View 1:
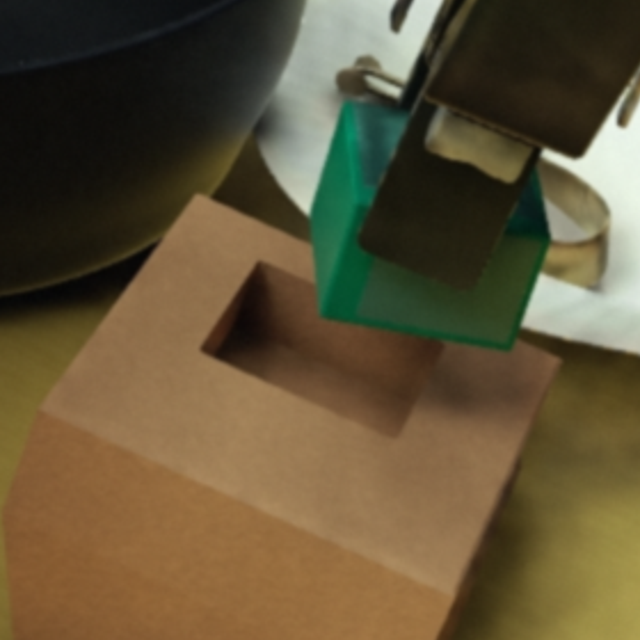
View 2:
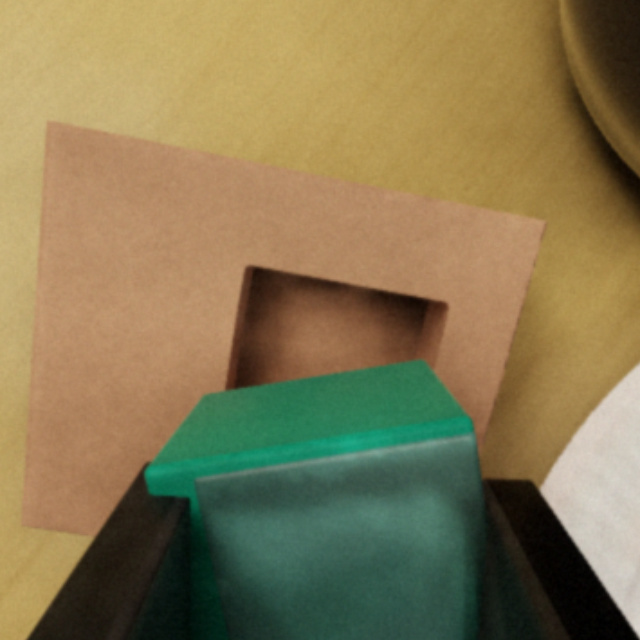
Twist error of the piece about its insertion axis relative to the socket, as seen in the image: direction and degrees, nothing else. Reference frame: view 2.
counterclockwise 20°
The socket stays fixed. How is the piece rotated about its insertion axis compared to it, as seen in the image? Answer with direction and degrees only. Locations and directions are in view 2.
counterclockwise 20 degrees
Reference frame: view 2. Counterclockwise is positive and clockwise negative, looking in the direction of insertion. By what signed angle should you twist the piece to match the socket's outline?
-20°
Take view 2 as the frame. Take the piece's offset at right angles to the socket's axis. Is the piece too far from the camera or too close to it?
Too far from the camera, by 9 mm.
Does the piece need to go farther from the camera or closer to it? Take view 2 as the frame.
Closer to the camera, by 9 mm.
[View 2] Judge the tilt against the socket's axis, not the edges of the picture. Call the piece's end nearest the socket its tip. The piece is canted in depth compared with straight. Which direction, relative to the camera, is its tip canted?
Away from the camera
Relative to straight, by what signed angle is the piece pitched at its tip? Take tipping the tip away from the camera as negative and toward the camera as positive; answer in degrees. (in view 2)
-4°
